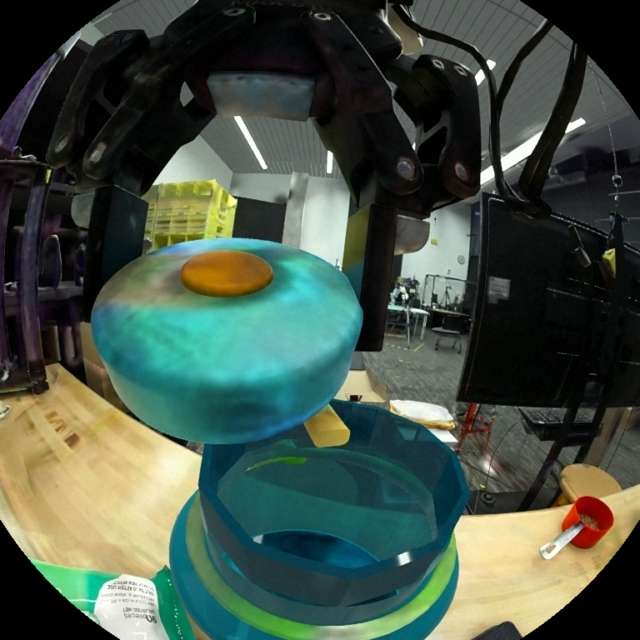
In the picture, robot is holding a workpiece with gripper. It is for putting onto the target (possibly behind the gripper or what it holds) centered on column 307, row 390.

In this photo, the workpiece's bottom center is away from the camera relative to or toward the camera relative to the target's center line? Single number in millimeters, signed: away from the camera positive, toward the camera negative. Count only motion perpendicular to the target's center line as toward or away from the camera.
-1
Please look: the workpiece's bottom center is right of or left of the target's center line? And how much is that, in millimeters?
Left, 25 mm
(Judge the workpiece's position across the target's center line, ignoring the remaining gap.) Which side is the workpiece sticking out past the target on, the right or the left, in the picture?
left
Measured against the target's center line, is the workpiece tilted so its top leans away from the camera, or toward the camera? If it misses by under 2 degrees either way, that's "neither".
Toward
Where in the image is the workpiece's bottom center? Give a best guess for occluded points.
(228, 332)
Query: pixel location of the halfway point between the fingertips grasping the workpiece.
(224, 351)
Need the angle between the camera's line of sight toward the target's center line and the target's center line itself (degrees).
66 degrees
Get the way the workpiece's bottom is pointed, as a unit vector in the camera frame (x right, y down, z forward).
[-0.16, 0.81, 0.57]
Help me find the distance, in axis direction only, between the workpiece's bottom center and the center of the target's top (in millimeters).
16 mm
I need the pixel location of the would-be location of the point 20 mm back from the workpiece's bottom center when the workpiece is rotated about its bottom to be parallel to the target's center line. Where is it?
(233, 260)
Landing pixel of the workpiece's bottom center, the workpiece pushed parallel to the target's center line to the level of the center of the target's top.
(226, 386)
